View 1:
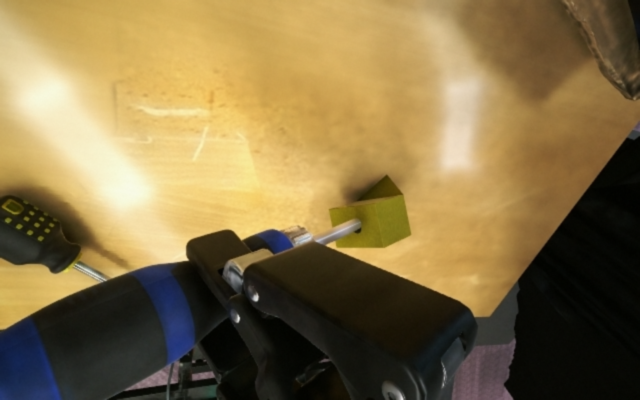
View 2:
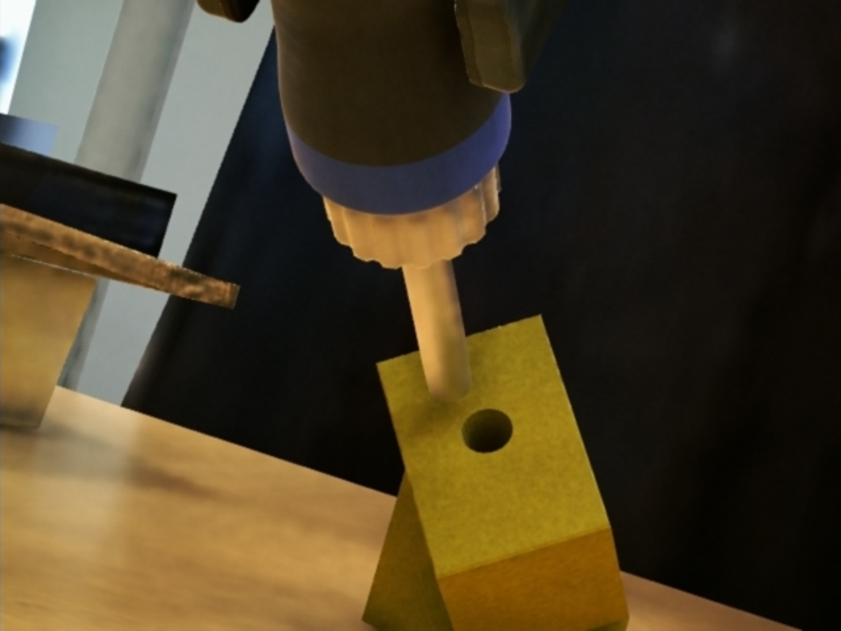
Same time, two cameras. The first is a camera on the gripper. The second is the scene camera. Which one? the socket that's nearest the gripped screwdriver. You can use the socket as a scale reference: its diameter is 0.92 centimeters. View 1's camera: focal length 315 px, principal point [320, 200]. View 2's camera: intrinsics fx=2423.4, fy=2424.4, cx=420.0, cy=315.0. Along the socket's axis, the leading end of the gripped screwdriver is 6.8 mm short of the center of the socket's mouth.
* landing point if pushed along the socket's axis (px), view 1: [362, 221]
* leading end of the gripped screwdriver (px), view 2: [450, 384]
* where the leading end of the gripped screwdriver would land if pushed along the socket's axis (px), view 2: [455, 404]
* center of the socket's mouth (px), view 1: [356, 227]
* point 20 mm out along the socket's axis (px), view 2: [470, 372]

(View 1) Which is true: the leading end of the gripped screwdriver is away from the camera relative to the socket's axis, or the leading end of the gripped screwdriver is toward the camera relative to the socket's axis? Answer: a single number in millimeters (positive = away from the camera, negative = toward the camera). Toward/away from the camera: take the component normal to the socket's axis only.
-7.8
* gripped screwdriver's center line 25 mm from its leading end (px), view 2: [434, 302]

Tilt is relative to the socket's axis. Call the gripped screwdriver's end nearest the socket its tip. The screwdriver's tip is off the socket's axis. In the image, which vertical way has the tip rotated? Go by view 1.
Up

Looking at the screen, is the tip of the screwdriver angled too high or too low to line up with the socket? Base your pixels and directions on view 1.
Too high
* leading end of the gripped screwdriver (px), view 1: [356, 223]
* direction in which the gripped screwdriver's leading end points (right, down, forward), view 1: [0.68, -0.22, 0.70]
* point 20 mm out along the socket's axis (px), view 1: [337, 234]
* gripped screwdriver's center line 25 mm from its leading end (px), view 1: [333, 234]
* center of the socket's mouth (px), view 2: [487, 430]

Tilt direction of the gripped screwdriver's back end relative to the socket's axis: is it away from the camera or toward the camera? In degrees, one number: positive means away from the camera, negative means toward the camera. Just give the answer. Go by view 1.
-0.9

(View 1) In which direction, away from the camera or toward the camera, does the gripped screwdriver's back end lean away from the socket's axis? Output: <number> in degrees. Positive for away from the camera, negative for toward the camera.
-0.9

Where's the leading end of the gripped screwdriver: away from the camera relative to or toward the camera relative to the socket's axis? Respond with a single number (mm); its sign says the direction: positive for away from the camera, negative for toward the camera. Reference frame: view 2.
7.1

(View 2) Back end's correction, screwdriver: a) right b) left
b
